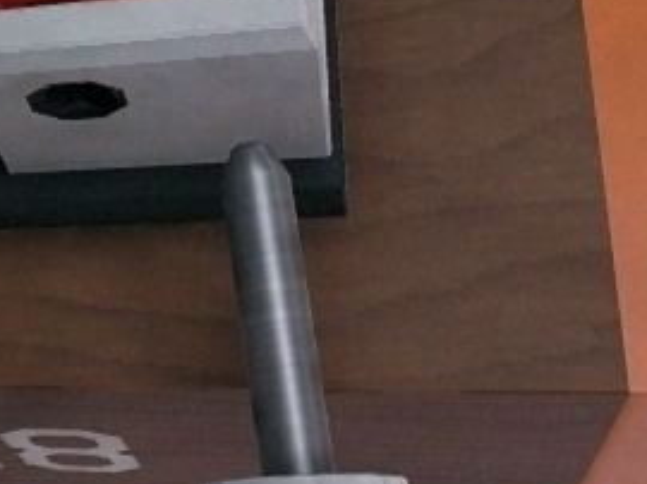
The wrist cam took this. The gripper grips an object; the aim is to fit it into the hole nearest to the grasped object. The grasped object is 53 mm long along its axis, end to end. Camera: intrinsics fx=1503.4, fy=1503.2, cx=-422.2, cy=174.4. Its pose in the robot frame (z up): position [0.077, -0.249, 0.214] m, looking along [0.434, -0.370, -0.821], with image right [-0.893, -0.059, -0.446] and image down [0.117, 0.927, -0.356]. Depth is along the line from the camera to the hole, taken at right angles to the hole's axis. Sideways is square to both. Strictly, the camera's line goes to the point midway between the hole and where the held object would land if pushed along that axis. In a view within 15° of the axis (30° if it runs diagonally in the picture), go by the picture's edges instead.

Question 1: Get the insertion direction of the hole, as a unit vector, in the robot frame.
[-0.07, -1.00, 0.00]
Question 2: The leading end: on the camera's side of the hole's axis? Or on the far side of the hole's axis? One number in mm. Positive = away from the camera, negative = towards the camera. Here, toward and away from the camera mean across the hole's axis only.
-3
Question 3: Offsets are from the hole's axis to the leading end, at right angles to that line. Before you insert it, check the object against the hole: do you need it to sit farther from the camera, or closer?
Farther
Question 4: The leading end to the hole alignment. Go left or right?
Left
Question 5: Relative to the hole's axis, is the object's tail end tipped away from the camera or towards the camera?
Away
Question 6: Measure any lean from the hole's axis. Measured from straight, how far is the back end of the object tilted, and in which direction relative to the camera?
6°, away from the camera
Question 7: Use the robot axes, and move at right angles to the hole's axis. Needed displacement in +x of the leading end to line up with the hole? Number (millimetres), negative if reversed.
13
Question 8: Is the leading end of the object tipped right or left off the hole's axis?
Left
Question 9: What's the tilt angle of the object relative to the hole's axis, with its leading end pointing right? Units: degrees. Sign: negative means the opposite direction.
-6
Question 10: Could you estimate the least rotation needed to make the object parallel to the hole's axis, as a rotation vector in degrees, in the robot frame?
[7, 0, -5]
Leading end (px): [249, 144]
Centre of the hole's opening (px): [76, 100]
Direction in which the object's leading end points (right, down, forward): [-0.02, -0.96, 0.28]
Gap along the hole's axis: 6 mm
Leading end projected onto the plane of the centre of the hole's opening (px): [247, 78]
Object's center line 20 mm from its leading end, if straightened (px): [258, 393]
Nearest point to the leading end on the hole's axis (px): [75, 163]
